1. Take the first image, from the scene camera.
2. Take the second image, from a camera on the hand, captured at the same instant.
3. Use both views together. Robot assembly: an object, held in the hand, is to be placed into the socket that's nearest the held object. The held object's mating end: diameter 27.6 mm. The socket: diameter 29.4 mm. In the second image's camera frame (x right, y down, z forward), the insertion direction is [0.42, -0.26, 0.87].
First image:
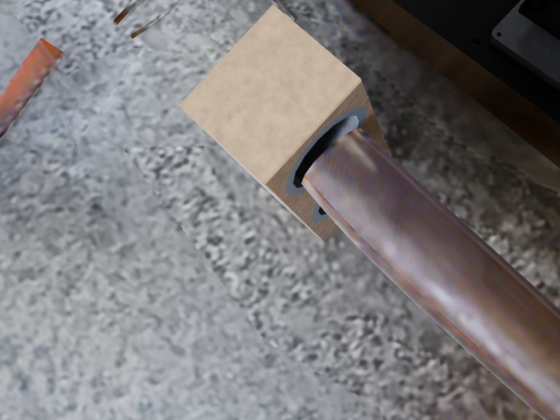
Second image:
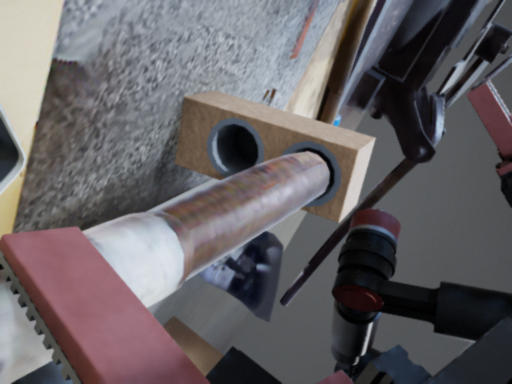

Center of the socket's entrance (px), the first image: (326, 152)
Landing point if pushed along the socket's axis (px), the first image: (325, 152)
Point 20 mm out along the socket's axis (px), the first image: (372, 193)
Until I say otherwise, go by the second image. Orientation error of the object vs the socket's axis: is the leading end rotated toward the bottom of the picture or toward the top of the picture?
Down
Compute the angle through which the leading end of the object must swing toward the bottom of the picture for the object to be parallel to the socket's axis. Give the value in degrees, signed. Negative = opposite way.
-2.9
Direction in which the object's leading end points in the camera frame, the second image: [0.45, -0.20, 0.87]
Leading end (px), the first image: (331, 157)
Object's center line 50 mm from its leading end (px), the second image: (265, 194)
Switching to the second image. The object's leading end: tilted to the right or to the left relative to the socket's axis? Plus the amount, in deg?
Right, 2.2°
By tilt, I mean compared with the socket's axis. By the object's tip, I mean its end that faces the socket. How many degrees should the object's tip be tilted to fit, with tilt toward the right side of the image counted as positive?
-2.2°
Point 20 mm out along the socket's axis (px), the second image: (295, 183)
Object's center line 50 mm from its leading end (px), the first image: (447, 270)
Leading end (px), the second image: (307, 175)
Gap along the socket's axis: 2.3 mm
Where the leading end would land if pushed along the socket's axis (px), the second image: (308, 174)
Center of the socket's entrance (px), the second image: (308, 174)
